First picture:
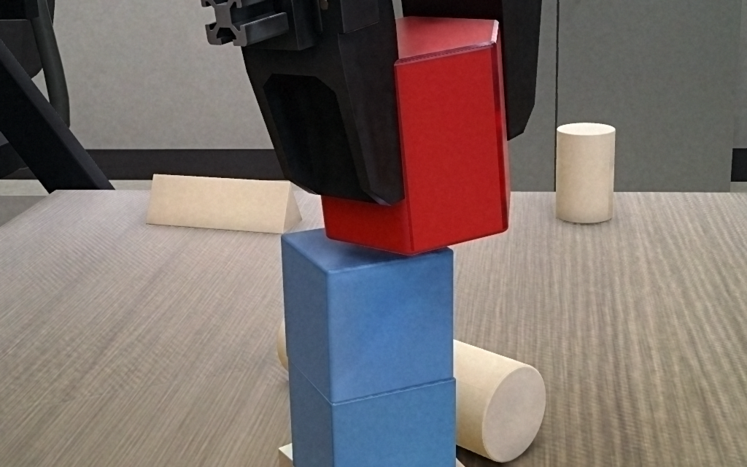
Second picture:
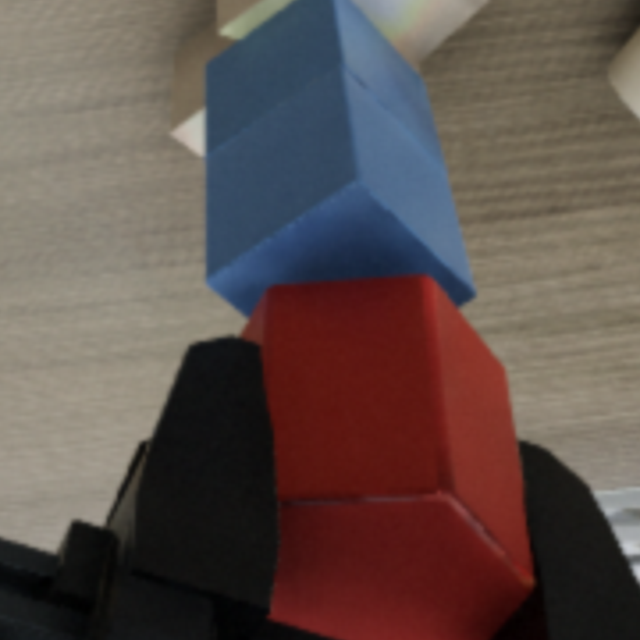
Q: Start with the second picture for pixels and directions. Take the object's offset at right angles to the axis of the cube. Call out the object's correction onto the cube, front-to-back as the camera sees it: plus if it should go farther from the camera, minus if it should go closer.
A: -12.7 mm

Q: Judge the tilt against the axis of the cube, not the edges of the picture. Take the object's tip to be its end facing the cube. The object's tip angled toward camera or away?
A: away

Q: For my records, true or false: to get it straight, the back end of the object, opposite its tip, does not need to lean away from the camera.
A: False

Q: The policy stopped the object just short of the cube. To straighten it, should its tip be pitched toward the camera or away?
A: Its tip should be pitched toward the camera.

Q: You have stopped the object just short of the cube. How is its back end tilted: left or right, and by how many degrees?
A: Left, 4.8°

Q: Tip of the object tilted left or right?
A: Right

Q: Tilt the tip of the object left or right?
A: Left
